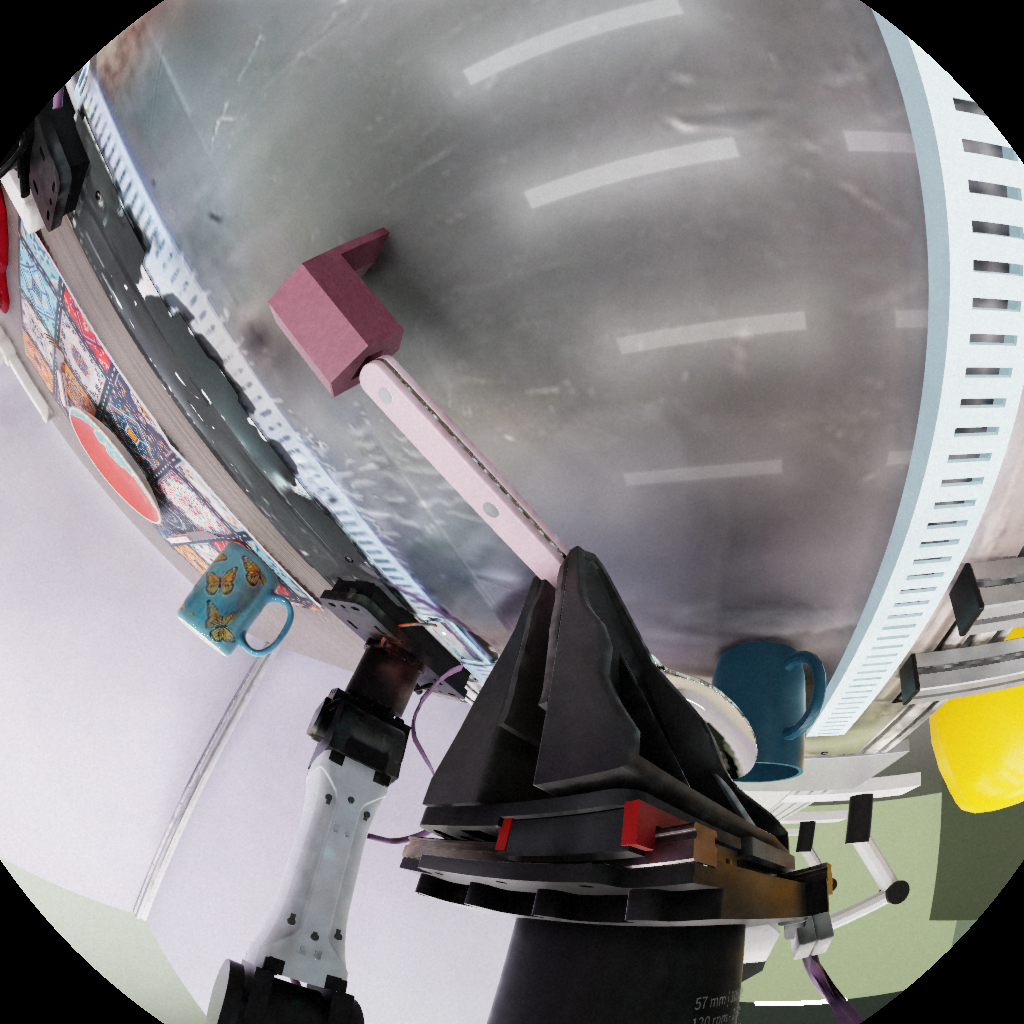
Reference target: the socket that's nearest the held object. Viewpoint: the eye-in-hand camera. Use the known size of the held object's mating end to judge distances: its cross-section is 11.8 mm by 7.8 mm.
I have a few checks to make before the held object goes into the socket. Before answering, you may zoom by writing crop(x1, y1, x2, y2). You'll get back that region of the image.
crop(330, 290, 490, 450)
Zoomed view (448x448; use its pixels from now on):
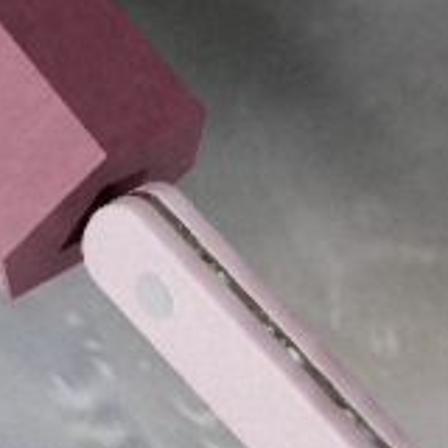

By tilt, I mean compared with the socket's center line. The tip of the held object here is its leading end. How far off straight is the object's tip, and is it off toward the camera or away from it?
2.8°, away from the camera

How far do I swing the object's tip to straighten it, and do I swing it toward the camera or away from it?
2.8°, toward the camera

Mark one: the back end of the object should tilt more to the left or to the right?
left

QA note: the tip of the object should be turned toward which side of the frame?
Right

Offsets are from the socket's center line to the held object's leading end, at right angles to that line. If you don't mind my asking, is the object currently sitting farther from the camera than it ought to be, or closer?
closer

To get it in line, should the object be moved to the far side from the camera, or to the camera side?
To the far side from the camera, 9 mm.

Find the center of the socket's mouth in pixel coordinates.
[104, 208]

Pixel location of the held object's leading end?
[110, 208]

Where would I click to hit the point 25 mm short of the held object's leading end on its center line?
[263, 375]

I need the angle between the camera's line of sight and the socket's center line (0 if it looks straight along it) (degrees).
74.6°

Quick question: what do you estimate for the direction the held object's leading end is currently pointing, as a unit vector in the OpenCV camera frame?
[-0.67, -0.73, -0.17]

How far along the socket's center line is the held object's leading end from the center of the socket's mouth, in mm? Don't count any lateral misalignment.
3 mm

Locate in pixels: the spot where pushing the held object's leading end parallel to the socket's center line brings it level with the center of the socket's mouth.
[95, 188]
